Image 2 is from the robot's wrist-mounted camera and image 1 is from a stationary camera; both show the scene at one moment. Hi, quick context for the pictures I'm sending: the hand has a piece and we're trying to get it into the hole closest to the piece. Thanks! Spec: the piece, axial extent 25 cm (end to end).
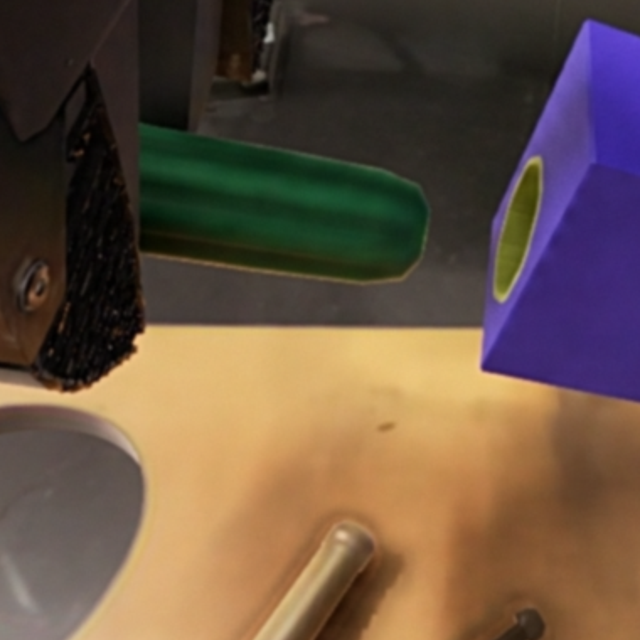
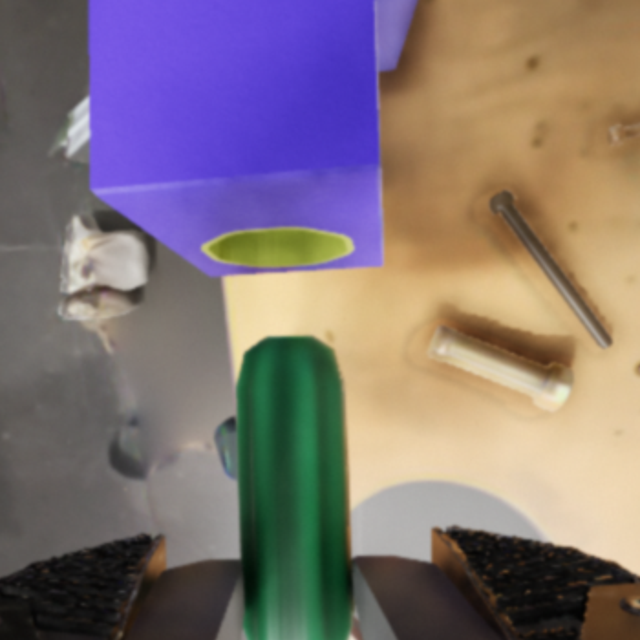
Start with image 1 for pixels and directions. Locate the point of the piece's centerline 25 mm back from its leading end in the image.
(294, 213)

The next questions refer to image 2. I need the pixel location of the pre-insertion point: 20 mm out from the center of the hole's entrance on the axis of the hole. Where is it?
(280, 350)

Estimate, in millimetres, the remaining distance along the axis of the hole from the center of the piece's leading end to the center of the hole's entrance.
16.3 mm

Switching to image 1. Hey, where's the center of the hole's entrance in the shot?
(516, 228)

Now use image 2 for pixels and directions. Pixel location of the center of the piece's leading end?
(289, 336)

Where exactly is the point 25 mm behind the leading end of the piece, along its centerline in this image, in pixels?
(292, 454)

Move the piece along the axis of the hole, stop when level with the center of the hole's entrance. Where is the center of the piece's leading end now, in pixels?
(287, 258)

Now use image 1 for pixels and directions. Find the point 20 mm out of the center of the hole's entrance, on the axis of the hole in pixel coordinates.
(417, 202)

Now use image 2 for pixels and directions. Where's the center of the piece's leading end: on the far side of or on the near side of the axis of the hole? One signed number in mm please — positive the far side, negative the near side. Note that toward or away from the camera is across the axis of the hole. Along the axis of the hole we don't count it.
7.3

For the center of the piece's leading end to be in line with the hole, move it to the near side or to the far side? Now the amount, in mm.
7.3 mm to the near side

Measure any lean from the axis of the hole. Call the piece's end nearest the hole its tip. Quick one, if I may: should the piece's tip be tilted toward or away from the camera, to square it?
Away

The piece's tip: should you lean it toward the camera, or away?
away

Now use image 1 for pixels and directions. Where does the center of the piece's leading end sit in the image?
(426, 234)

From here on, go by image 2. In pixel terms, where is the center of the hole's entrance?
(278, 249)

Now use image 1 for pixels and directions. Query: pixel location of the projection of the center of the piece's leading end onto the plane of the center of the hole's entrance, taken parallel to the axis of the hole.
(504, 254)
